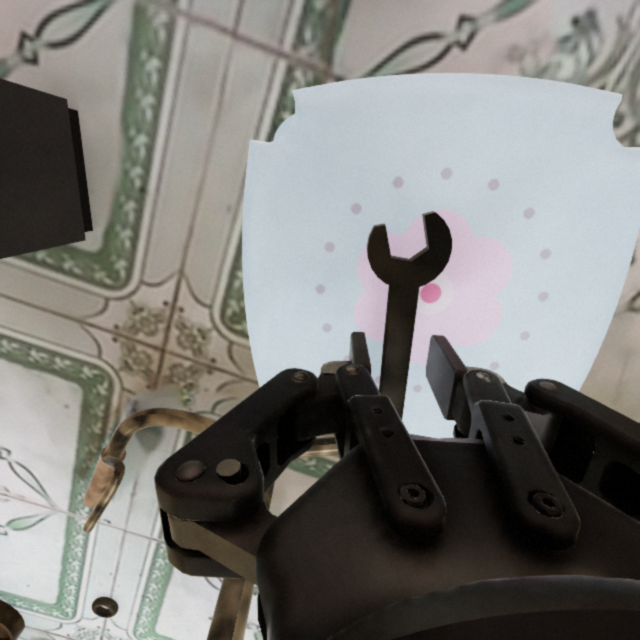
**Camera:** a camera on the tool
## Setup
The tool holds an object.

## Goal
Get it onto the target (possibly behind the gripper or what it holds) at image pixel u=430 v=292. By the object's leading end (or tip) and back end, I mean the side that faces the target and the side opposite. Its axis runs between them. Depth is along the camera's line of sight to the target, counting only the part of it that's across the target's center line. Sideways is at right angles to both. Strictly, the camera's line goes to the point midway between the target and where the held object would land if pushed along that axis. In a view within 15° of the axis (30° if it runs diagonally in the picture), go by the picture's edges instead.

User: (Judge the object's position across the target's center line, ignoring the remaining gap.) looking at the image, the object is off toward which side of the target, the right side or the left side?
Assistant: the left side
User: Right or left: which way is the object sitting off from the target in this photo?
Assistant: left
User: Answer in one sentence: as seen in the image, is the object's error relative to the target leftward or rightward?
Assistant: Its error is leftward.
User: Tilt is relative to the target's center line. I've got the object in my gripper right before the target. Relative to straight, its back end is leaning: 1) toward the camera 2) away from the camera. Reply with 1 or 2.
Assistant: 2
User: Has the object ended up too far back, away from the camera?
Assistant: Yes
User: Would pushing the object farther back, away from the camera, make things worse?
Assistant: Yes
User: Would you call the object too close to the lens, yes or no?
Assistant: No
